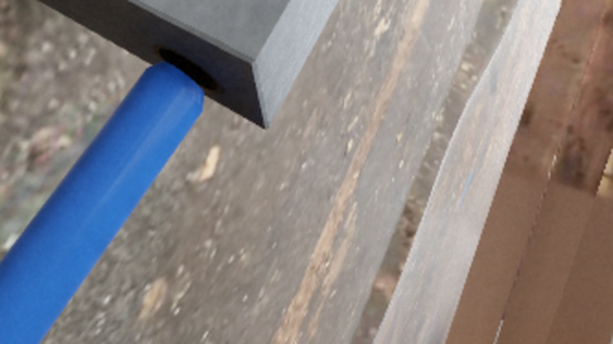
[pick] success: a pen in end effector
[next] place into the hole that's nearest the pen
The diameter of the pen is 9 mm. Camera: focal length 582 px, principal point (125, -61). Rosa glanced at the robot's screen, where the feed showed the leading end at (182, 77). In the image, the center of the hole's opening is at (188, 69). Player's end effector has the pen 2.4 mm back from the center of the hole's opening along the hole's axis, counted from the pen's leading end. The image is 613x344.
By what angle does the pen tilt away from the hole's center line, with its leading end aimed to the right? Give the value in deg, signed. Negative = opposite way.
+4
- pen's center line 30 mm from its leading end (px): (33, 282)
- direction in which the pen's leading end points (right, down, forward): [0.61, -0.73, 0.30]
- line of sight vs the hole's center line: 77°
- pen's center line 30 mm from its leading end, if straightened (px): (46, 295)
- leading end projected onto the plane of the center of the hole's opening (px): (191, 63)
